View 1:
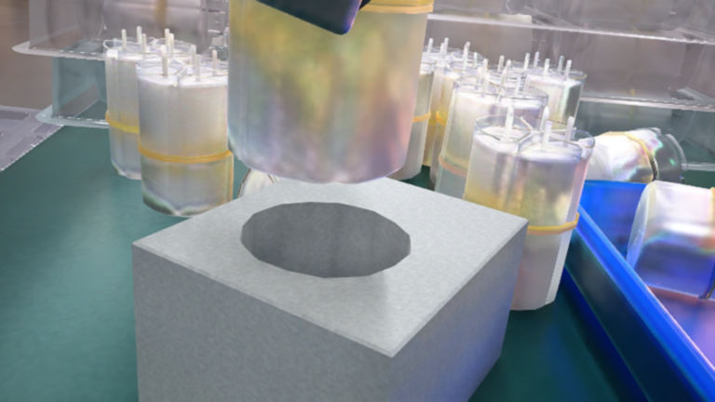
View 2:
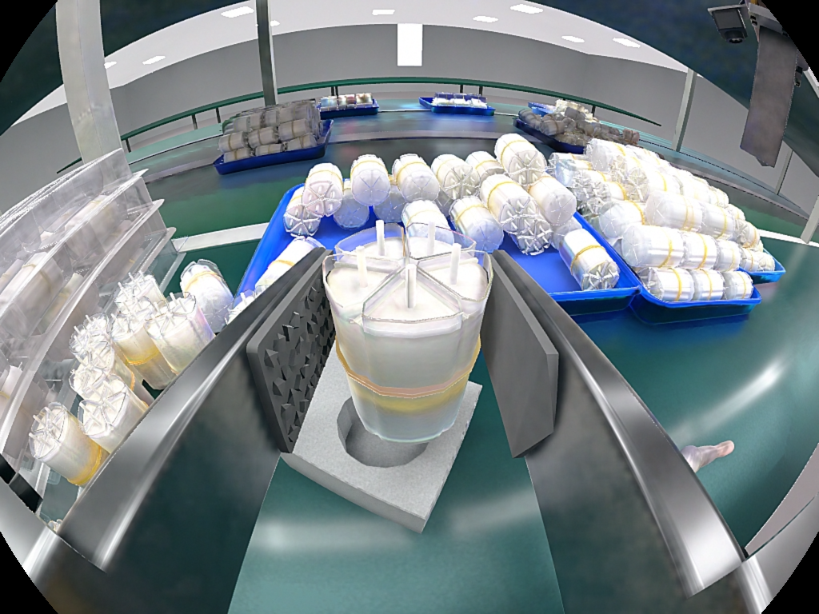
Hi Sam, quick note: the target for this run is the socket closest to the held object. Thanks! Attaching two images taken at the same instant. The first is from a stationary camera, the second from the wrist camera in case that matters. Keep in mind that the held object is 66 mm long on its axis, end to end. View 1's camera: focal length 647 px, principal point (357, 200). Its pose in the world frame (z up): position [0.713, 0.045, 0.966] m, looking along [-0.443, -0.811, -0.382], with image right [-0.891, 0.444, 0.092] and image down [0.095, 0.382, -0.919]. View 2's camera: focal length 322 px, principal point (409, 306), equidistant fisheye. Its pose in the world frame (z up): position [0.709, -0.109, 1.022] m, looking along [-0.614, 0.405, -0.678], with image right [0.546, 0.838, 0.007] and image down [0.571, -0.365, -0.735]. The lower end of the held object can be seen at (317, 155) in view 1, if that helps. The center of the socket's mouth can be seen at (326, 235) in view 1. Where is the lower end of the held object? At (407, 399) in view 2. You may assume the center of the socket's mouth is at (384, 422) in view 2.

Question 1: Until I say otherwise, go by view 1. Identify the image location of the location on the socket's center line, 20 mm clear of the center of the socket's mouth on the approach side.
(332, 157)

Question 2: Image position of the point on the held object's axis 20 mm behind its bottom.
(325, 62)

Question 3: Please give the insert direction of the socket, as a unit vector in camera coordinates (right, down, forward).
[-0.09, 0.92, 0.38]

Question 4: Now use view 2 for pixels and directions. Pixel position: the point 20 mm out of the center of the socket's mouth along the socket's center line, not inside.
(382, 399)

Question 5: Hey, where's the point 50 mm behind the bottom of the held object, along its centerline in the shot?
(407, 292)

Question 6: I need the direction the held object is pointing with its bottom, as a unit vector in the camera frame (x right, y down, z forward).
[0.00, 0.74, 0.67]

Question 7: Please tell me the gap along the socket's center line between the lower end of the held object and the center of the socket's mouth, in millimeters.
23.4 mm

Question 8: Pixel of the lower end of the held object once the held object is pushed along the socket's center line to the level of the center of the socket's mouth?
(407, 427)

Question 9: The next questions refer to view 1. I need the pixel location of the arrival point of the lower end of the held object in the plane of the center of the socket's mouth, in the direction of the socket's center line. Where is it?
(310, 251)

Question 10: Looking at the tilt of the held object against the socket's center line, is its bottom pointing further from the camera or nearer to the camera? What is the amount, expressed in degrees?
0°

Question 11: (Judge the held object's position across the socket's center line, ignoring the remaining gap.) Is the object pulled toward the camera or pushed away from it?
pulled

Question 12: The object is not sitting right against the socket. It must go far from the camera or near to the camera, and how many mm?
Far from the camera, by 9.2 mm.

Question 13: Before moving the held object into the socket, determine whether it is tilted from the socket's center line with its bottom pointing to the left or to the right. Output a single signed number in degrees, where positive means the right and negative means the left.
-1

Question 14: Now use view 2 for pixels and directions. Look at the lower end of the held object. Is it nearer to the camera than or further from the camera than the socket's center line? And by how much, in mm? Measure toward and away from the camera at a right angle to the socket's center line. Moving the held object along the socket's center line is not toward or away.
Nearer, 2.9 mm

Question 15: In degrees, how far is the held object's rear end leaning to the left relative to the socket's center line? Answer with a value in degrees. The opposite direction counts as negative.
0
